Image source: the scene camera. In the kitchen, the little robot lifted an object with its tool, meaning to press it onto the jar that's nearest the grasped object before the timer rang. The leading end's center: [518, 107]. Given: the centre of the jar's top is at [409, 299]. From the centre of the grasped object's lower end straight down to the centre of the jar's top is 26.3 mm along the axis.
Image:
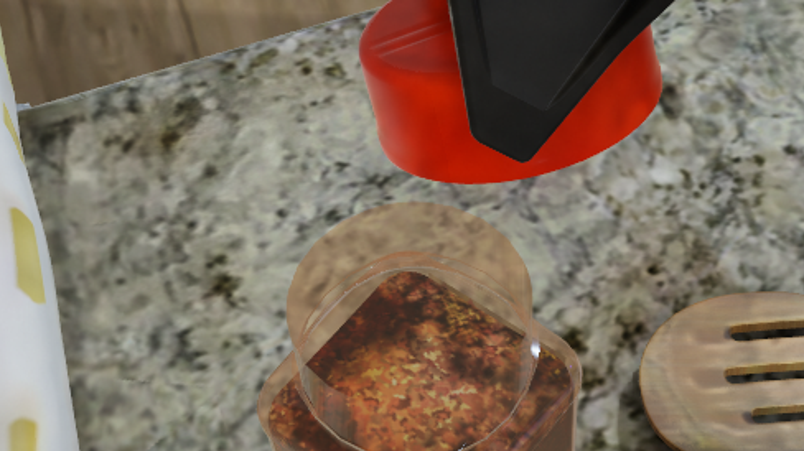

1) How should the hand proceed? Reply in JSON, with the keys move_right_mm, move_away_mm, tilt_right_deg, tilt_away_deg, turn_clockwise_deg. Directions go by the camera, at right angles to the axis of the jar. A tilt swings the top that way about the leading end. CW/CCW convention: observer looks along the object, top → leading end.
{"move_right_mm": -24.6, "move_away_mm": -26.7, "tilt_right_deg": 9, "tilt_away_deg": -22, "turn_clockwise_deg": 0}
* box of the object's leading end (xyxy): [380, 39, 663, 185]
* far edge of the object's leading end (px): [518, 44]
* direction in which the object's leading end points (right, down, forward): [0.24, 0.80, 0.55]
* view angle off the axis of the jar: 33 deg
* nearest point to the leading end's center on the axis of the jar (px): [399, 223]
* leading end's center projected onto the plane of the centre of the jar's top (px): [519, 188]
